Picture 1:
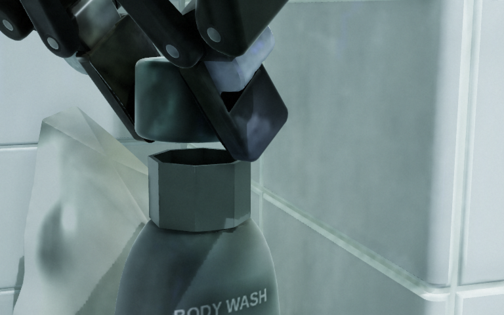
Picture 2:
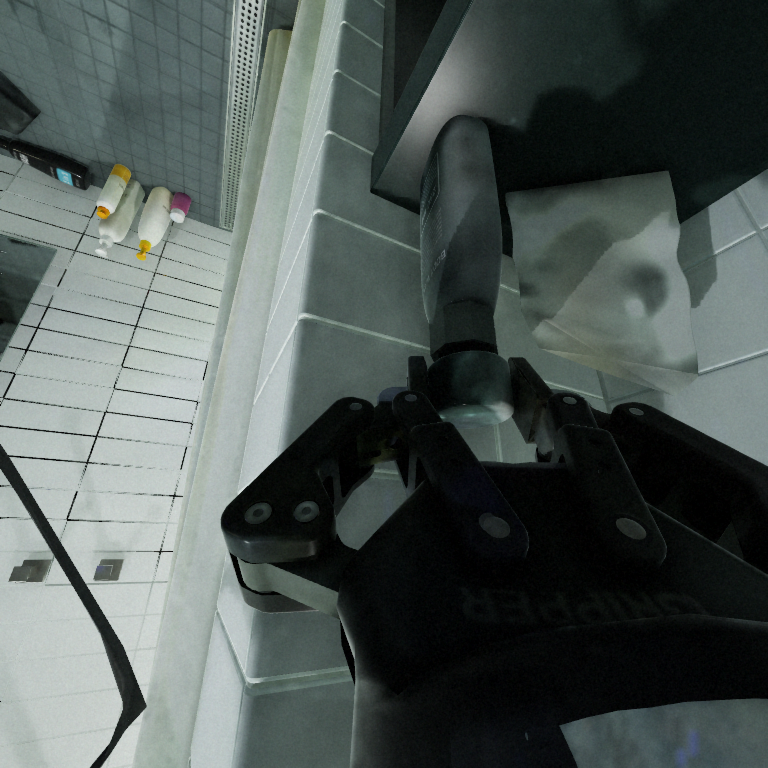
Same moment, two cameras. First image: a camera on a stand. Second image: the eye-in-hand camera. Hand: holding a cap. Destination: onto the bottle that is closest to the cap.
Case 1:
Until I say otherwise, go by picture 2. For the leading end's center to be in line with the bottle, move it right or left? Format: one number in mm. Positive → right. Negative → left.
0

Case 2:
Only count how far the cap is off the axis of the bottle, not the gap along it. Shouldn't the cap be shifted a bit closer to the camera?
No

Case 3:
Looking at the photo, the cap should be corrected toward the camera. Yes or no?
No

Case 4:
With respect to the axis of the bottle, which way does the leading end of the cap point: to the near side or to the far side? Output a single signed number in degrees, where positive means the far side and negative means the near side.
-1
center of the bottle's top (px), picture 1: [198, 156]
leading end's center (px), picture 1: [195, 135]
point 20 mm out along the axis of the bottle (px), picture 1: [198, 91]
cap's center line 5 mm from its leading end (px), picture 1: [195, 119]
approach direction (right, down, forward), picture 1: [-0.01, 0.98, 0.18]
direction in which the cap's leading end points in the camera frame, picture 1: [-0.02, 0.99, 0.17]
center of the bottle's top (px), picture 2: [465, 356]
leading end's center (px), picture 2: [466, 368]
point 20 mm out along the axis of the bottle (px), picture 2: [468, 397]
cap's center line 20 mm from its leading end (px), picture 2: [470, 410]
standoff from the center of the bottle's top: 7 mm
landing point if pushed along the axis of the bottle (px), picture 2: [465, 355]
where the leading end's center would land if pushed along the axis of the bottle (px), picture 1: [195, 156]

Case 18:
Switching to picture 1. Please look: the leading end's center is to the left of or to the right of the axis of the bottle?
left

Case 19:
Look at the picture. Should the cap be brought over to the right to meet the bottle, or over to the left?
right

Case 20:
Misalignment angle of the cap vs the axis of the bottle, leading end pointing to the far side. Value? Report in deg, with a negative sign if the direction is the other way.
-1
